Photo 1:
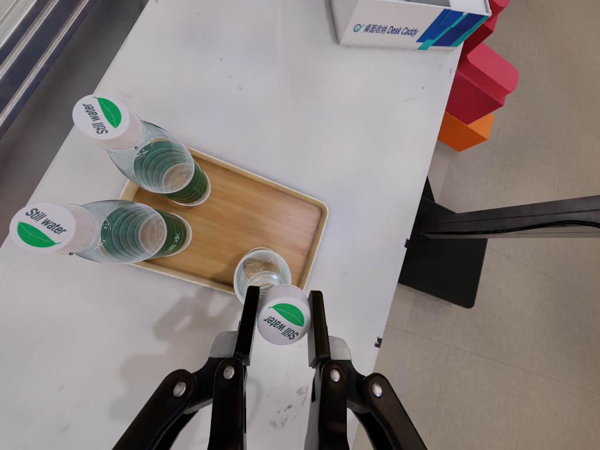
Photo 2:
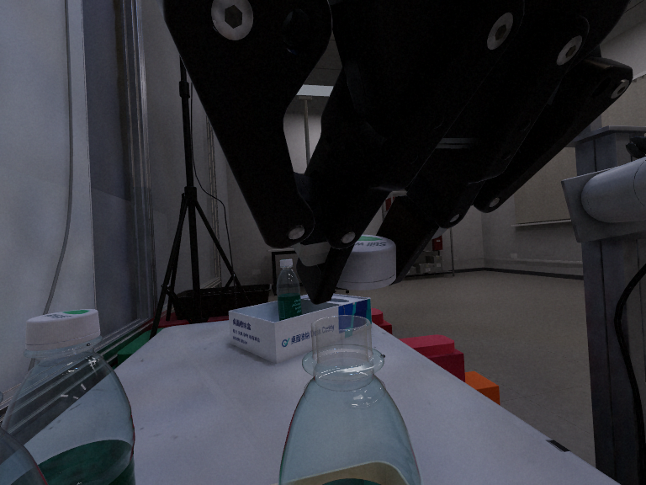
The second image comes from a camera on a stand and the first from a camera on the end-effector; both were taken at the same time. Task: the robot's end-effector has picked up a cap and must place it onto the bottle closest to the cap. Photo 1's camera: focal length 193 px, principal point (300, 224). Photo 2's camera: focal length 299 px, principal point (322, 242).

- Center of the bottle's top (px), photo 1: (266, 298)
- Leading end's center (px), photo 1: (283, 306)
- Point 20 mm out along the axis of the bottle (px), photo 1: (267, 307)
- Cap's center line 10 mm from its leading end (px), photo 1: (284, 316)
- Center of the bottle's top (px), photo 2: (340, 321)
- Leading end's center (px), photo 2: (358, 275)
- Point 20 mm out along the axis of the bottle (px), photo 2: (337, 275)
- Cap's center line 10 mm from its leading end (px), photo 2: (358, 253)
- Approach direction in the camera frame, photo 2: [0.06, 1.00, -0.01]
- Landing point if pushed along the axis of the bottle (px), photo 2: (360, 317)
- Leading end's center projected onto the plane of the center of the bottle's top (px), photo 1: (280, 298)
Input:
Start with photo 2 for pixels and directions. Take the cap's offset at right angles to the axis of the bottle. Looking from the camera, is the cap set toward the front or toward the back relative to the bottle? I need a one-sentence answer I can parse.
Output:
It is set toward the back.
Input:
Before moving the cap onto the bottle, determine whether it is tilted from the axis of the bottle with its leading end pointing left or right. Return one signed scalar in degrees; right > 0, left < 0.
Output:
-3
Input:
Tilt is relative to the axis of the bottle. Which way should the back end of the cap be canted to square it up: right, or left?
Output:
It should be canted left.
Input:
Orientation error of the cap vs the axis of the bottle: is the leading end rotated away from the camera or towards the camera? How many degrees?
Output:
15° away
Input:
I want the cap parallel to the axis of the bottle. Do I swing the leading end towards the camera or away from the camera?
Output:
Towards
